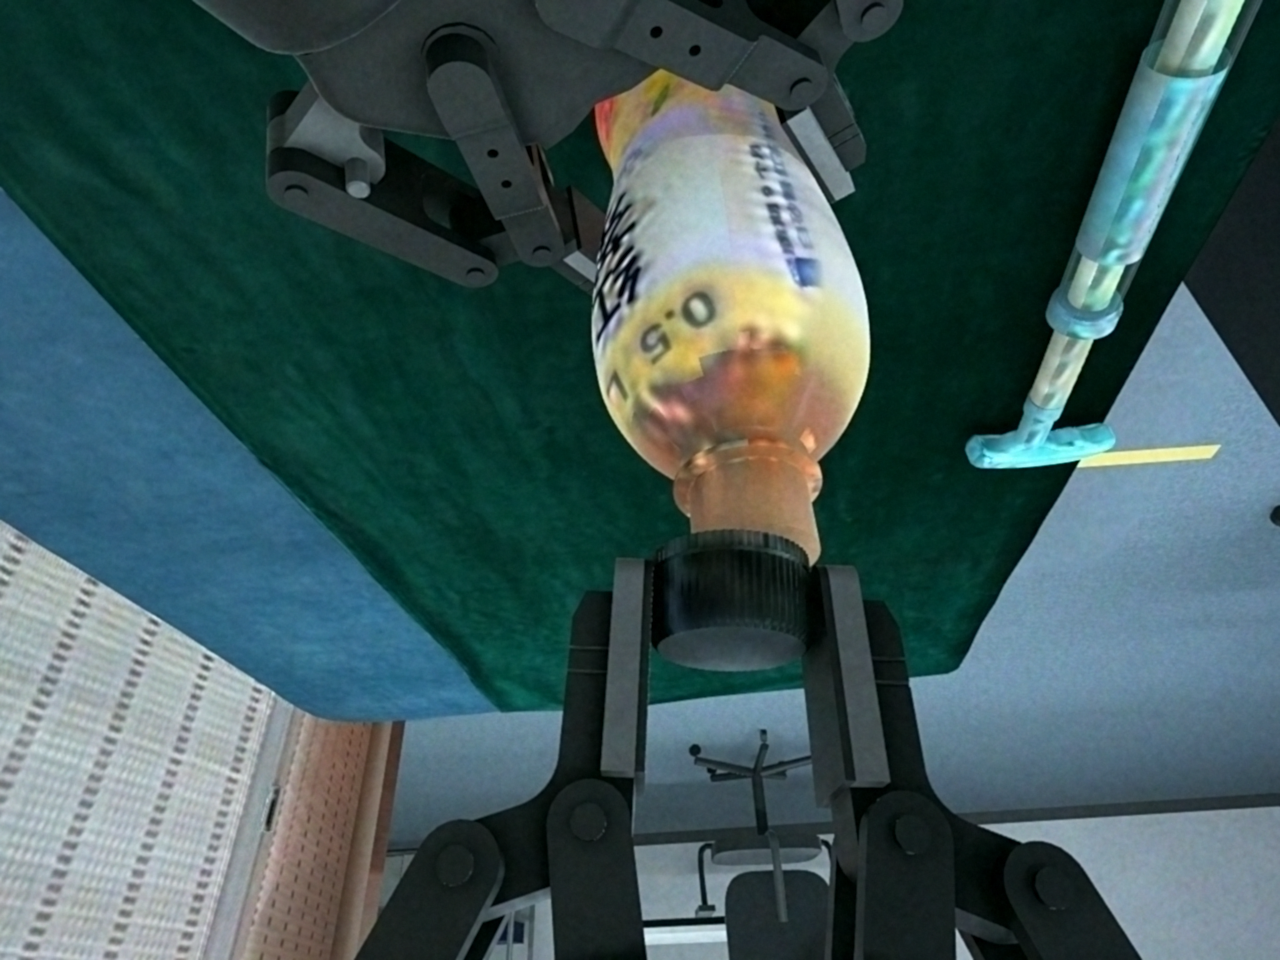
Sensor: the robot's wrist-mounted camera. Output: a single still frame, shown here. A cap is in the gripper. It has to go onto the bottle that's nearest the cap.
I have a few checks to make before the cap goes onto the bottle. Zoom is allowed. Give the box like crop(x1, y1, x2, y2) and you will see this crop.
crop(580, 450, 870, 740)
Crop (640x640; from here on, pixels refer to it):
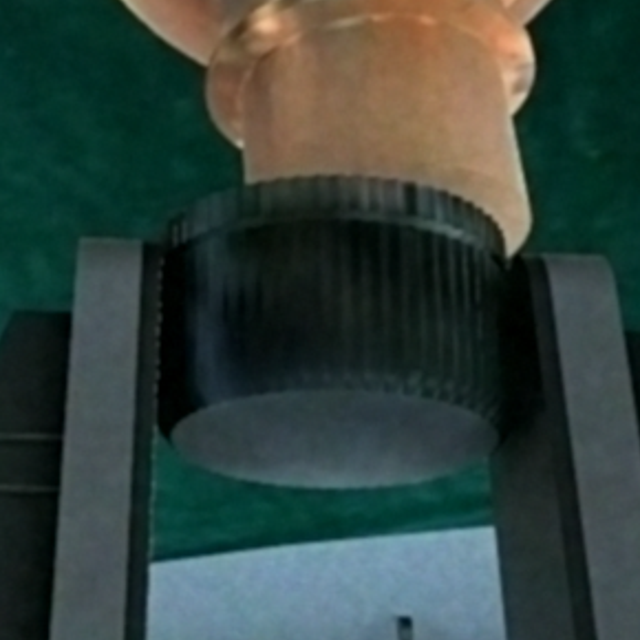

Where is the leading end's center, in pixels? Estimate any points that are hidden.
[328, 250]

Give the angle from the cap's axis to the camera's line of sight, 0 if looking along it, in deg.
67

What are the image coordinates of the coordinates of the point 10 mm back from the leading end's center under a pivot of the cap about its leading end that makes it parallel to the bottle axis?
[340, 356]

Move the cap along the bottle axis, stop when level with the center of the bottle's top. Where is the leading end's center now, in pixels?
[325, 223]

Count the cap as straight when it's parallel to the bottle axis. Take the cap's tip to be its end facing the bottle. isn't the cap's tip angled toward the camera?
yes

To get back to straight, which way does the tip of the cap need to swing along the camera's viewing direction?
Away from the camera

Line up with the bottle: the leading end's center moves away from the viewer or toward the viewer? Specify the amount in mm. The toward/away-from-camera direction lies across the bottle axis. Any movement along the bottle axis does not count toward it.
3.6 mm away

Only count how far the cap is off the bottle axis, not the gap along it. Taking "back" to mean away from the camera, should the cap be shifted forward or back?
back

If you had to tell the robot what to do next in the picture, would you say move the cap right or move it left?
I'd say move it right.

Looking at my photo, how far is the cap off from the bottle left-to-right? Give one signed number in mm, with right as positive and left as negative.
-5.4 mm
